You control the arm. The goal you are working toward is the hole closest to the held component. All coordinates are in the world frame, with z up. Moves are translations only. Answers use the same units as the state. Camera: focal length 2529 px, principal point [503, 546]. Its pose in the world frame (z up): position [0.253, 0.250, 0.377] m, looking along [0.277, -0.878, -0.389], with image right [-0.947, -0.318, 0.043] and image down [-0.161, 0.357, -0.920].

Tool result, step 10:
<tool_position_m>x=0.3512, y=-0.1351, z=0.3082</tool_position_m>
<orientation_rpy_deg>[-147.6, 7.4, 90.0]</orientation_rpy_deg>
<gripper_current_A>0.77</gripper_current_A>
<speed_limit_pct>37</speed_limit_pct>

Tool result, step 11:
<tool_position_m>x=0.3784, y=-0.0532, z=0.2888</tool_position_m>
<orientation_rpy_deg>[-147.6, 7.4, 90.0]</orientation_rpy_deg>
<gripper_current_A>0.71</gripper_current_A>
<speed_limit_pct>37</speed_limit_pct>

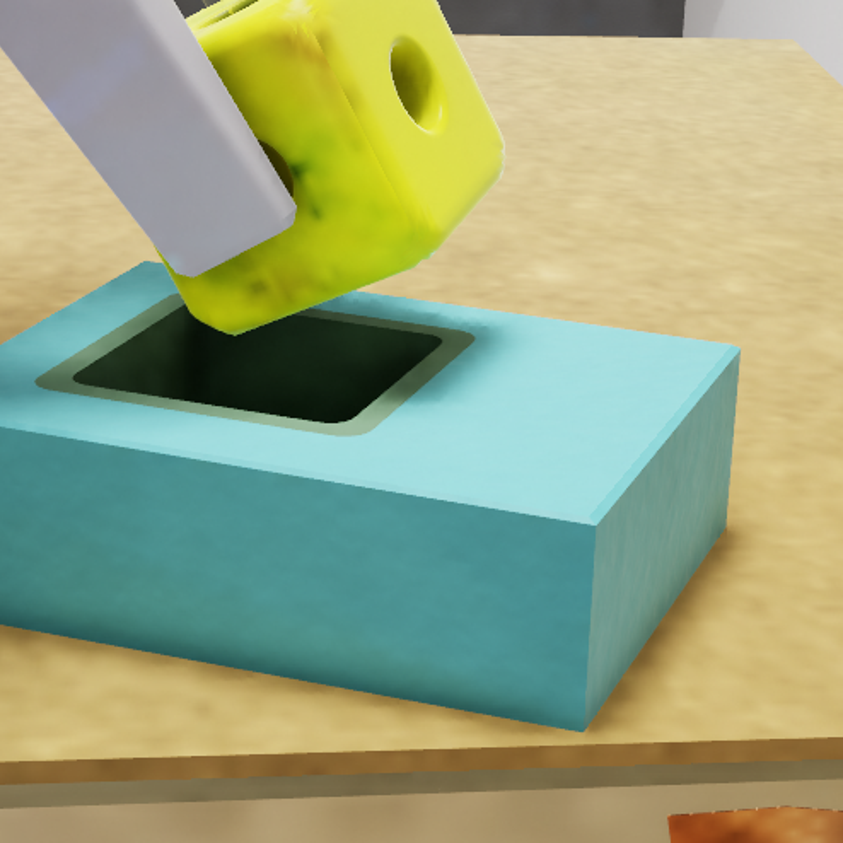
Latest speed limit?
37%
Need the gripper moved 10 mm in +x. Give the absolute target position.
x=0.3884, y=-0.0532, z=0.2888
